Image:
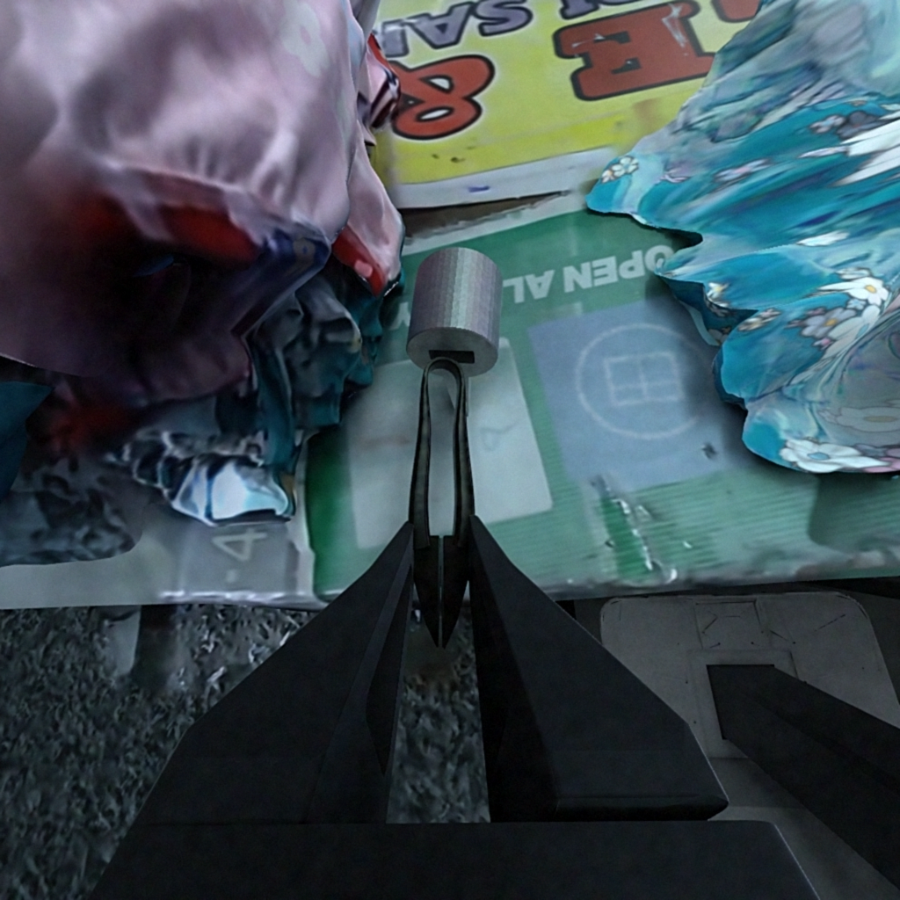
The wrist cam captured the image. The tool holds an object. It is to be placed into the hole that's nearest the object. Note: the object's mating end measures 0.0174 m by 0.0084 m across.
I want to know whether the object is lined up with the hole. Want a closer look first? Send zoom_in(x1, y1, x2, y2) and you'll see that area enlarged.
zoom_in(320, 280, 550, 510)
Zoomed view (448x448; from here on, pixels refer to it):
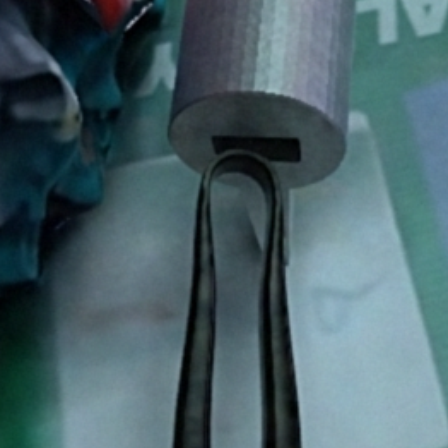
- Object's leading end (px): [239, 157]
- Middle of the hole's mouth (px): [256, 149]
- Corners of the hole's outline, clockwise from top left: [209, 135], [300, 138], [301, 162], [217, 160]
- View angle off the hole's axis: 60 degrees
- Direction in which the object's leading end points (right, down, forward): [0.00, -0.97, 0.23]
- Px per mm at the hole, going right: 4.7
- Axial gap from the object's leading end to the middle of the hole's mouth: 2 mm
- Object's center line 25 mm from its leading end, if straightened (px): [226, 269]
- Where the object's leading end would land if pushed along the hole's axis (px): [240, 149]

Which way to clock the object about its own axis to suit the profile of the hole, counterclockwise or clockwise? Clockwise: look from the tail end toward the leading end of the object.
Counterclockwise

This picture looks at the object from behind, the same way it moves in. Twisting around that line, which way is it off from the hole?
Clockwise.

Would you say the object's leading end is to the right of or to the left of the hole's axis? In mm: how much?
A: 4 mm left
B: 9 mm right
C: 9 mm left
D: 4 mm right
A

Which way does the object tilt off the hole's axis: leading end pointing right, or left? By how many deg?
Left, 5 degrees
